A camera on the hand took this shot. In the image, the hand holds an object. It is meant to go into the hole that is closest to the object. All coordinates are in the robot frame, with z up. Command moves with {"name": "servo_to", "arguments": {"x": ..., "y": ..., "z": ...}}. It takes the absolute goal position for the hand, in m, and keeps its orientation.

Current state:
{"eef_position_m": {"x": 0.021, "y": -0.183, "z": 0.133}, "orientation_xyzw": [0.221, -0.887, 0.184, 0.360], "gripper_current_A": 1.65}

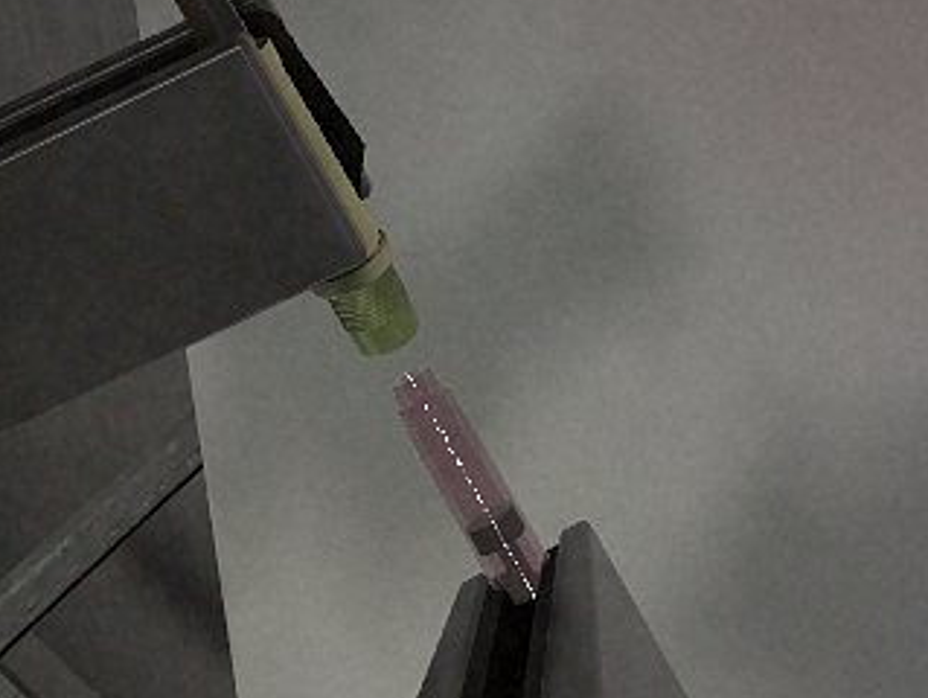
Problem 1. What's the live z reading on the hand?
0.133

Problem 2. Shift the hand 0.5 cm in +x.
{"name": "servo_to", "arguments": {"x": 0.026, "y": -0.183, "z": 0.133}}
